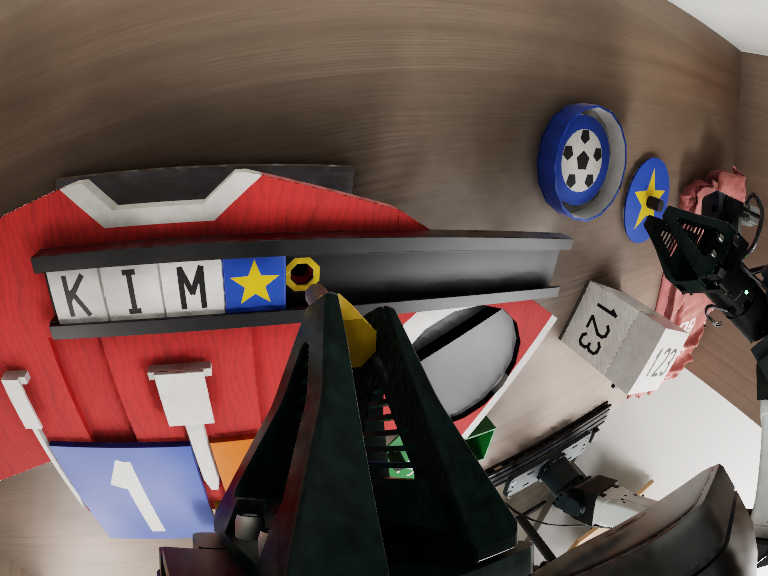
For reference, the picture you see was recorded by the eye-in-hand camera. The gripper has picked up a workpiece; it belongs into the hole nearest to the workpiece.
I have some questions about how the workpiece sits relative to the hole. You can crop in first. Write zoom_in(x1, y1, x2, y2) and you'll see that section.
zoom_in(260, 240, 360, 340)
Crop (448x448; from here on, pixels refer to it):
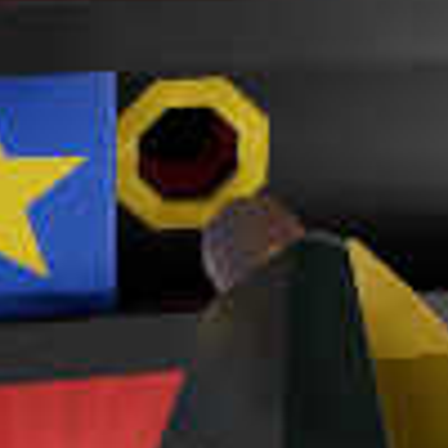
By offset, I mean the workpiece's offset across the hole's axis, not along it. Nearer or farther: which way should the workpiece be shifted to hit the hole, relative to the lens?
Farther
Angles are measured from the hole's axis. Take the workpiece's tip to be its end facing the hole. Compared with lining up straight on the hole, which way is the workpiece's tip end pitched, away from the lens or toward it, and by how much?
Away from the lens, 10°
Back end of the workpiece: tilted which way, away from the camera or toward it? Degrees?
Toward the camera, 10°
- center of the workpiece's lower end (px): (244, 234)
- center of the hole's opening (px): (188, 155)
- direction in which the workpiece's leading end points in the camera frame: [-0.36, -0.27, 0.89]
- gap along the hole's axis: 28 mm
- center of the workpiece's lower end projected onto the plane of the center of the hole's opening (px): (194, 123)
